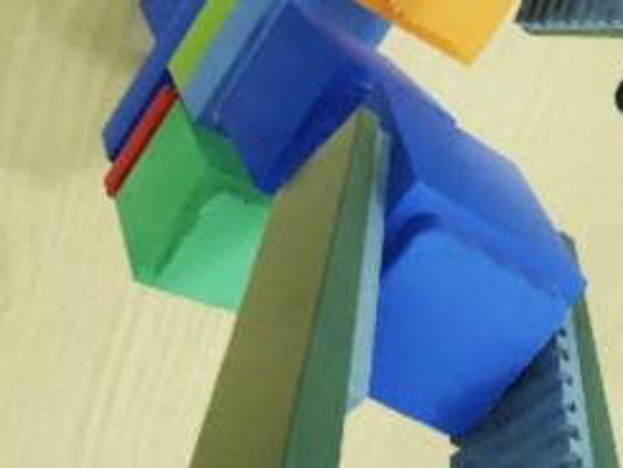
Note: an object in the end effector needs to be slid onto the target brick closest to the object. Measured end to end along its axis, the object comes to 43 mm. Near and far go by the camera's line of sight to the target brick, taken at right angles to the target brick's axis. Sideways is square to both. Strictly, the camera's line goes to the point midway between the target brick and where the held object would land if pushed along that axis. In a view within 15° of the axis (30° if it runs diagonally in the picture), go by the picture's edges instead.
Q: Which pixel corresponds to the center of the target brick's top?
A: (369,164)
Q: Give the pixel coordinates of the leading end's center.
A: (399,189)
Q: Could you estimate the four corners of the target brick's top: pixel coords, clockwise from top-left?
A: (355,81), (453,135), (383,239), (279,195)
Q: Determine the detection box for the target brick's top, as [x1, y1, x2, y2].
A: [279, 81, 453, 239]
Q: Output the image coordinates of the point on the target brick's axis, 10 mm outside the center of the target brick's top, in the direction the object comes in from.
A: (388,187)
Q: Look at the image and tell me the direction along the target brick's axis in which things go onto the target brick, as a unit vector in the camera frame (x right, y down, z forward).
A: [-0.42, -0.35, 0.83]
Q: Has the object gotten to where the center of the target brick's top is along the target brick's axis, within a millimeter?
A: No
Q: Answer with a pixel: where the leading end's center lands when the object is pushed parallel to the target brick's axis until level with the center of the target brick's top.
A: (364,147)
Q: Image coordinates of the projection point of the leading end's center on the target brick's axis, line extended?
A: (404,206)
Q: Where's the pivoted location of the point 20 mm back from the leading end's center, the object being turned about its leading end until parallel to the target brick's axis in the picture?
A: (447,247)
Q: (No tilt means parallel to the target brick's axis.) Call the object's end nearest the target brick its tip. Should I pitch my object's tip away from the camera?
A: No.
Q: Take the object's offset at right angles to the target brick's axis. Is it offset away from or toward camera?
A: Toward
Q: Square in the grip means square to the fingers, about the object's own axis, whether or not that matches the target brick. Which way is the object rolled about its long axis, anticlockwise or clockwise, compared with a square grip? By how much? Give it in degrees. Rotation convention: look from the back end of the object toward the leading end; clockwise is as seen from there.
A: 0 deg
